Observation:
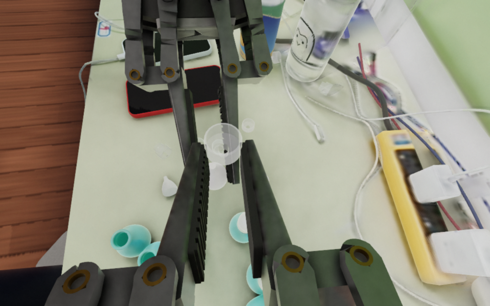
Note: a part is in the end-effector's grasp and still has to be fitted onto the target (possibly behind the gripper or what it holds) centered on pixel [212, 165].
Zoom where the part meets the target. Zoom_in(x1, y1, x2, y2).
zoom_in(180, 120, 280, 220)
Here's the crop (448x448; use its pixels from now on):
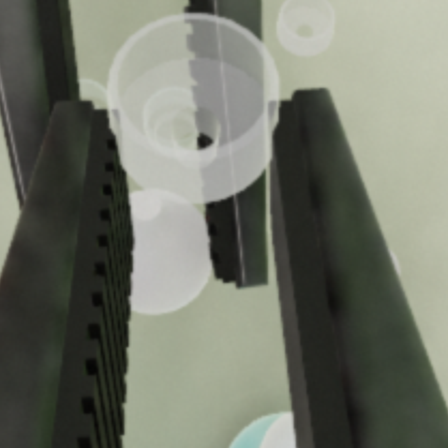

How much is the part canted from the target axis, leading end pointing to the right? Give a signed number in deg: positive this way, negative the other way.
-1

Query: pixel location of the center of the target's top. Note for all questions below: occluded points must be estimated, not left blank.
(145, 205)

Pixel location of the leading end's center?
(195, 150)

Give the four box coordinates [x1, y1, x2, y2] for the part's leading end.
[174, 131, 217, 169]

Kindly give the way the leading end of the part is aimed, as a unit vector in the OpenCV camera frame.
[-0.07, 0.45, 0.89]

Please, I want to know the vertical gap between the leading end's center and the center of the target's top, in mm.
20.9 mm

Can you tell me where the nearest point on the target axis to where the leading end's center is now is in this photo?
(135, 149)

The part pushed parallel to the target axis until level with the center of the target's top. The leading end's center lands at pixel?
(197, 206)

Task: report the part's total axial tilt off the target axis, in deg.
4°
